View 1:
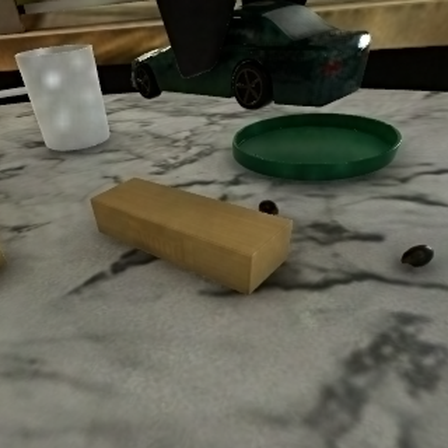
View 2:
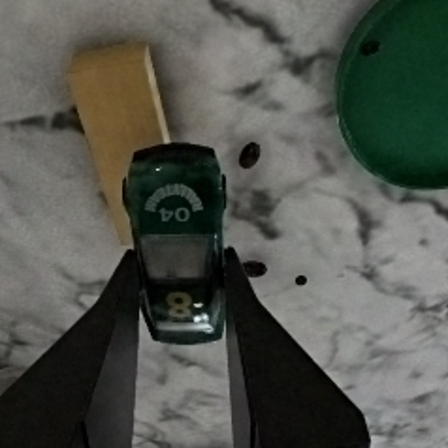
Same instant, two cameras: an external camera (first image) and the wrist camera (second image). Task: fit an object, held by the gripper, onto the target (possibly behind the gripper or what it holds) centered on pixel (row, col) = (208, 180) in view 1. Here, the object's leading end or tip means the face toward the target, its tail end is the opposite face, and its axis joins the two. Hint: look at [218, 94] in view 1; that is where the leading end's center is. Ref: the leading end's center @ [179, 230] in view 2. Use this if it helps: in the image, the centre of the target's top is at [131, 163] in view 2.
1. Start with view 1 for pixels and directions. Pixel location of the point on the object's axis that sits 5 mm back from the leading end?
[217, 74]

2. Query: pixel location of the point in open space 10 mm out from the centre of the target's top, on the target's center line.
[178, 179]

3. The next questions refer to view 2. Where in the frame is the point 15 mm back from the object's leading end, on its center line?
[178, 266]

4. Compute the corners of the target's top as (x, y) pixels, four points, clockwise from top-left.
[63, 72], [144, 57], [188, 238], [120, 247]

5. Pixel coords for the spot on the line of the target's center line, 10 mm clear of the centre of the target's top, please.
[129, 181]

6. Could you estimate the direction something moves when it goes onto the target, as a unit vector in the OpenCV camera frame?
[0.04, -0.53, 0.84]

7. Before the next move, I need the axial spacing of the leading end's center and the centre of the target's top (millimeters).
31 mm

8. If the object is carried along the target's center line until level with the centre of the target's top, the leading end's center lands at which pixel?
[179, 168]

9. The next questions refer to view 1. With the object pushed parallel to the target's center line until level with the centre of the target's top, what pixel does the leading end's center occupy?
[218, 194]

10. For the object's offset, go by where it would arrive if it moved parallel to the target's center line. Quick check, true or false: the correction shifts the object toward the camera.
True

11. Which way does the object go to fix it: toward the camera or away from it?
Toward the camera, 9 mm.

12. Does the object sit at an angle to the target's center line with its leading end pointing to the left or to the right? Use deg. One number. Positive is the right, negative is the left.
1

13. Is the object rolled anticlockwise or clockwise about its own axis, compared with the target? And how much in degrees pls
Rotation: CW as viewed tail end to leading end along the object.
Clockwise, 6 degrees

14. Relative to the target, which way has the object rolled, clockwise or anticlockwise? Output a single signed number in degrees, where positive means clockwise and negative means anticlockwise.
6

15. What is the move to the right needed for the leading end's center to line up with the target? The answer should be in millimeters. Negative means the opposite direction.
-14

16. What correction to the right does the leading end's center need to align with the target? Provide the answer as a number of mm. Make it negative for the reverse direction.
-14

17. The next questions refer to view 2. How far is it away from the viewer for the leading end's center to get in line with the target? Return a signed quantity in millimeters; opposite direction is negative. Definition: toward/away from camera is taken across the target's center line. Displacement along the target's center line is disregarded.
-1
